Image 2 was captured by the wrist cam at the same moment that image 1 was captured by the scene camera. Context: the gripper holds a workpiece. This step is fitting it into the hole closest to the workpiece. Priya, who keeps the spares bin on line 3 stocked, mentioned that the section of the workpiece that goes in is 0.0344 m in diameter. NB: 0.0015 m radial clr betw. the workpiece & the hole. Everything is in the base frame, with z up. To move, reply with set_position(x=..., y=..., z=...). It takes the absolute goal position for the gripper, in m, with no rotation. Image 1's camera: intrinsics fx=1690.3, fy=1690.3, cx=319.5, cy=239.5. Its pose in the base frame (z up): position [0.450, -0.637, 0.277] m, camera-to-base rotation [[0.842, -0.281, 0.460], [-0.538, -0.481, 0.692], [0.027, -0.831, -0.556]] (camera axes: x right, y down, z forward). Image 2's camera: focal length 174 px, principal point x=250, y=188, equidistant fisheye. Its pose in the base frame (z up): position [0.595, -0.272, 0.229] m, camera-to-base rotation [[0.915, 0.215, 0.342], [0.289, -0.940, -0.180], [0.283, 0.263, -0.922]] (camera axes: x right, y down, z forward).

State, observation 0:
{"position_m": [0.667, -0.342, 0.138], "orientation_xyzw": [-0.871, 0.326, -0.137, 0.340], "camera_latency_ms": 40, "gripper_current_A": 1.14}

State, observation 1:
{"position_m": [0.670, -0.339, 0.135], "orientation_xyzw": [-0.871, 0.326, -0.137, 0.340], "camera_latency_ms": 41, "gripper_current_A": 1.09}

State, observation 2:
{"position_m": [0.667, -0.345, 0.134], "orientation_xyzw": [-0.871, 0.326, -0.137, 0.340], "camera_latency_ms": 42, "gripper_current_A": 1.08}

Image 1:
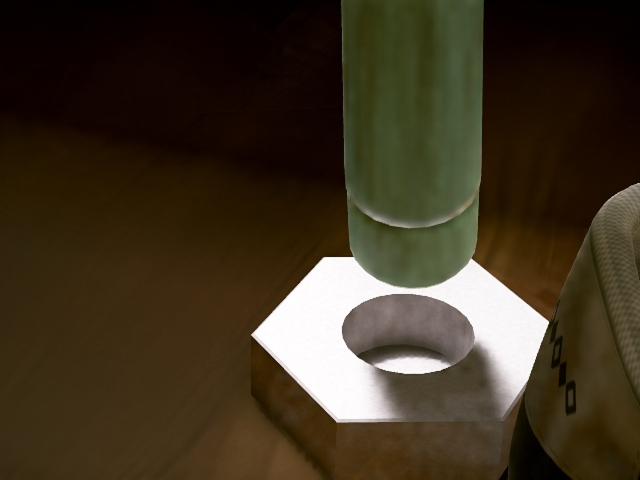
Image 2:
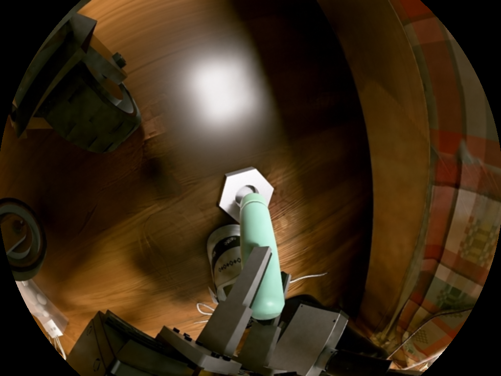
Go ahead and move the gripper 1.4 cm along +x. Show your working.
Now at [0.667, -0.345, 0.134]
Move by [0.014, 0.000, 0.000]
x: 0.667 + 0.014 = 0.681
y: -0.345 + 0.000 = -0.345
z: 0.134 + 0.000 = 0.134
Final answer: set_position(x=0.681, y=-0.345, z=0.134)

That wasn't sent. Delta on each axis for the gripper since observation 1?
[-0.003, -0.006, -0.001]
